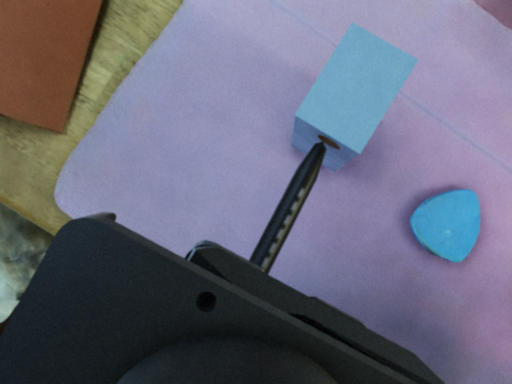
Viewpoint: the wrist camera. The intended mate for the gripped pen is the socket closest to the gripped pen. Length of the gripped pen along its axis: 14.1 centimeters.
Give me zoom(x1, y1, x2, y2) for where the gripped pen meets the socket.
zoom(260, 110, 380, 230)
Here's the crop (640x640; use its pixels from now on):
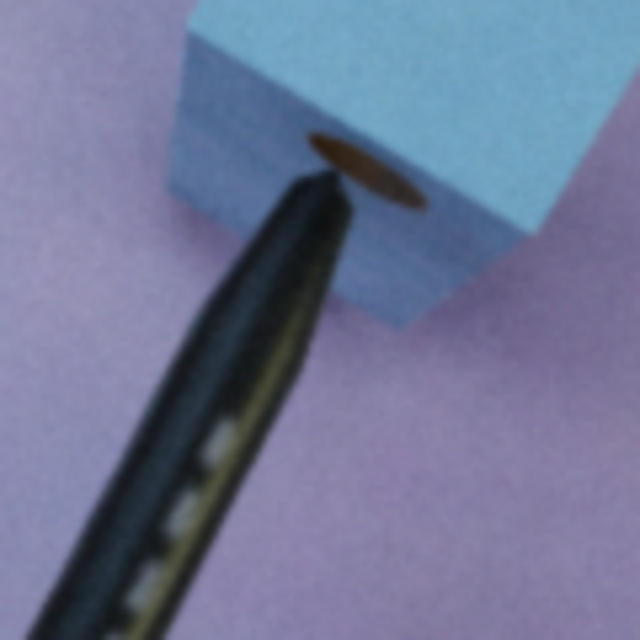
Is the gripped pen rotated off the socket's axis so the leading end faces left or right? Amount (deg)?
4° left
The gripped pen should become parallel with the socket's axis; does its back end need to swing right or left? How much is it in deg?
4° left
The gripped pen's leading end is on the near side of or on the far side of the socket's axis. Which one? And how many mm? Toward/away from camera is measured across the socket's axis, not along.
Unclear from this view: probably between 10.0 mm to the near side and 0.0 mm. A closer look or another angle would help.
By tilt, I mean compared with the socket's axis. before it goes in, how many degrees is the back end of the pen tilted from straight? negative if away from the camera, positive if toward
+4°
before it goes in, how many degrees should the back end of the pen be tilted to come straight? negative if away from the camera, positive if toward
-4°
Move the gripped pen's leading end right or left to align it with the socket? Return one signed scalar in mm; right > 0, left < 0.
2.3
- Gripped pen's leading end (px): (337, 167)
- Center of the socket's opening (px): (366, 171)
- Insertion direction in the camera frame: [0.53, -0.85, 0.01]
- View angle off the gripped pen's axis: 74°
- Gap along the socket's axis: 1.4 mm
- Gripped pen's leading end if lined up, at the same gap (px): (358, 185)
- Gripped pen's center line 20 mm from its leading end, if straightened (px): (215, 364)
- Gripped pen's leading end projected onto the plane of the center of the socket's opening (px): (346, 153)
